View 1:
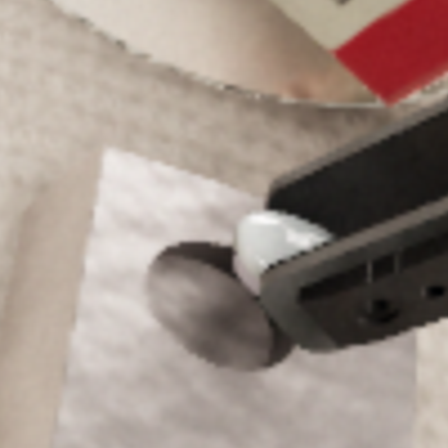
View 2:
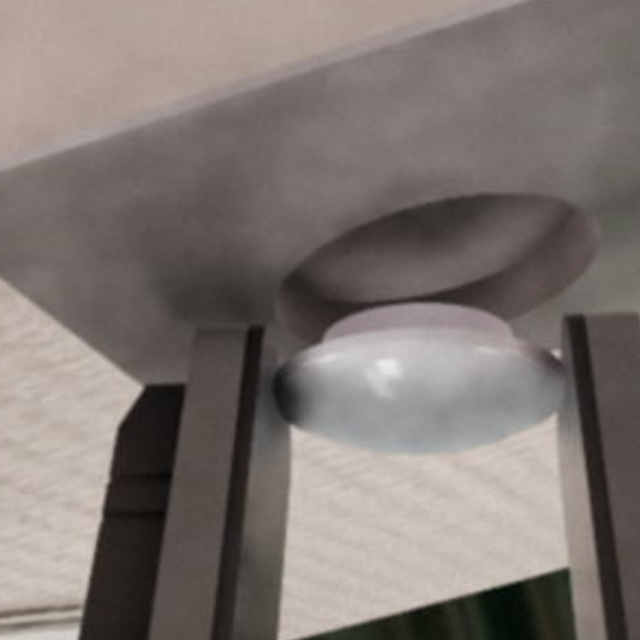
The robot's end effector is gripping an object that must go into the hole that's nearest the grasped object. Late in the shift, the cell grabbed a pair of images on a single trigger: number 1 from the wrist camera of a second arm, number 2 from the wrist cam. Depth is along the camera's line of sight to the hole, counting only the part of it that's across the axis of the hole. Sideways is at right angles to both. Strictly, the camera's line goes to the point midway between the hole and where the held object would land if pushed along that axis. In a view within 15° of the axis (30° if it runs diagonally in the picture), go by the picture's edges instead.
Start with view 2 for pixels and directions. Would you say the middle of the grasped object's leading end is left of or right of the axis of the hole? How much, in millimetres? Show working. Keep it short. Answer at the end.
Leading end at (417, 342), hole at (438, 280)
Gap along the axis ≈ 7.9 mm
Pushed straight in, it lands at (401, 273)
Its miss has a component of 34.7 px left
Scale that way ≈ 9.61 px/mm
Offset = 34.7 / 9.61 = 3.6 mm
Answer: 3.6 mm left
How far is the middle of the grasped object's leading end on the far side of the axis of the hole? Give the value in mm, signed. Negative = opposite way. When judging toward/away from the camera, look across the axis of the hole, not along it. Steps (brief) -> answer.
View 2: leading end at (417, 342), hole at (438, 280)
View 1: leading end at (275, 280), hole at (221, 304)
Let g be the gap along the axis, d the offset away from view 2's camera, and s the offset to the right in view 2
s ≈ -3.6 mm
In view 2 it looks 5.6 mm out along the axis: 0.91 g + 0.41 d + 0.01 s = 5.6
In view 1 it looks 1.4 mm across the axis (down is positive): -0.85 d + 0.52 s = 1.4
Solving: g = 7.9 mm, d = -3.8 mm
Answer: -3.8
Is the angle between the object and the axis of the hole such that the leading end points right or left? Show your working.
Leading end at (417, 342)
10 mm back along its center line: (420, 436)
If it were straight, that would be at (439, 434)
The difference has a component of 18.9 px left
At about 10.2 px/mm, that's 18.9 / 10.2 = 1.9 mm
Its back end leans asin(1.9 / 10) = 11° that way, so its leading end points right
Answer: Right
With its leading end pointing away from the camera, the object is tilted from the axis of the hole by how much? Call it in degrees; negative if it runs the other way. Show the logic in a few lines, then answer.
Leading end at (417, 342)
10 mm back along its center line: (420, 436)
If it were straight, that would be at (439, 434)
The difference has a component of 0.9 px towards the camera
At about 3.09 px/mm, that's 0.9 / 3.09 = 0.3 mm
Its back end leans asin(0.3 / 10) = 2° that way, so its leading end points away from the camera
Answer: 2
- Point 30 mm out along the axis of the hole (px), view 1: (361, 222)
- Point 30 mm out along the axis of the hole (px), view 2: (506, 552)
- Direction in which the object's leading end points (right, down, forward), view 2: [-0.01, -0.93, 0.36]
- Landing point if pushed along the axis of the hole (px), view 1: (241, 300)
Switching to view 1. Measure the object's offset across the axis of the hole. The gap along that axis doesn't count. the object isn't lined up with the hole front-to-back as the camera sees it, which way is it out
back, away from the camera
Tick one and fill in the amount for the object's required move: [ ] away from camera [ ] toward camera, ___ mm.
Toward camera, 5.1 mm
